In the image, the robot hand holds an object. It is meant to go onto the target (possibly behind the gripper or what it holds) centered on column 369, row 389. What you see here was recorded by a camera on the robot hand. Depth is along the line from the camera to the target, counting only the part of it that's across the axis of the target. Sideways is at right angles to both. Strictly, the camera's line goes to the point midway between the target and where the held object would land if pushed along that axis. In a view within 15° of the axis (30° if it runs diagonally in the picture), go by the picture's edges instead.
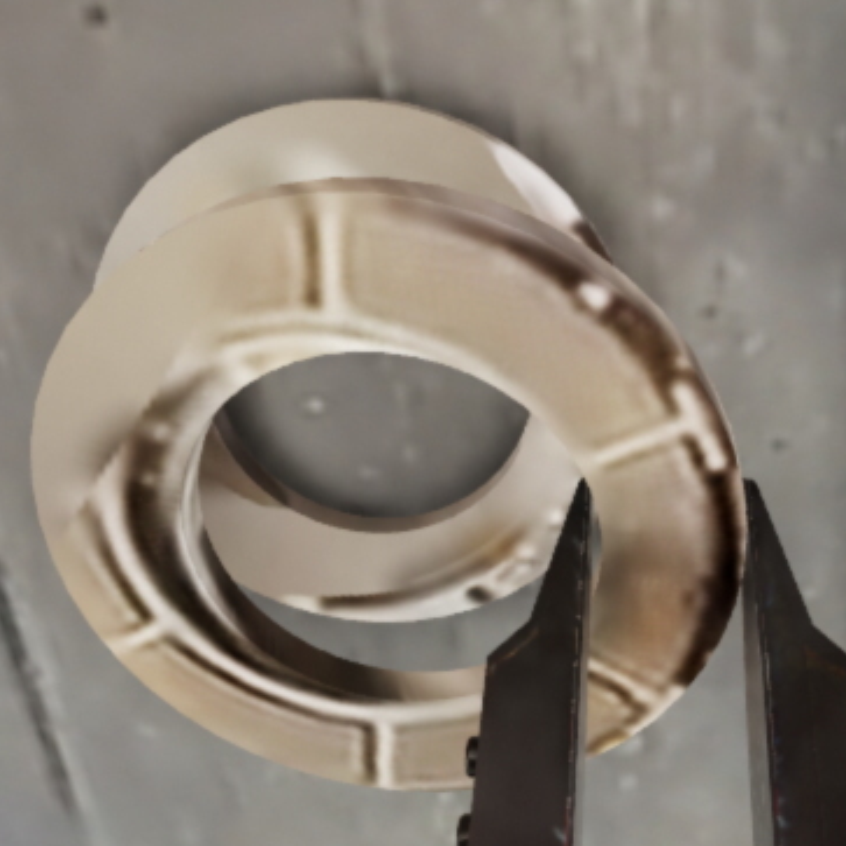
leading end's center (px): [401, 518]
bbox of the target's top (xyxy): [89, 99, 641, 621]
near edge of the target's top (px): [478, 130]
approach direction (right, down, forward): [-0.03, -0.40, 0.91]
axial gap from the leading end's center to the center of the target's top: 44.5 mm
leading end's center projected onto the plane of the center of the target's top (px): [436, 415]
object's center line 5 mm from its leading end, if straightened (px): [396, 534]
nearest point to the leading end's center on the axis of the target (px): [315, 488]

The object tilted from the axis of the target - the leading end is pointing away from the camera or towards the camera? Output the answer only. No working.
towards

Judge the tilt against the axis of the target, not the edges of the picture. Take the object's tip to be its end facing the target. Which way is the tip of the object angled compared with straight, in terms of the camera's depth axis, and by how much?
Toward the camera, 8°
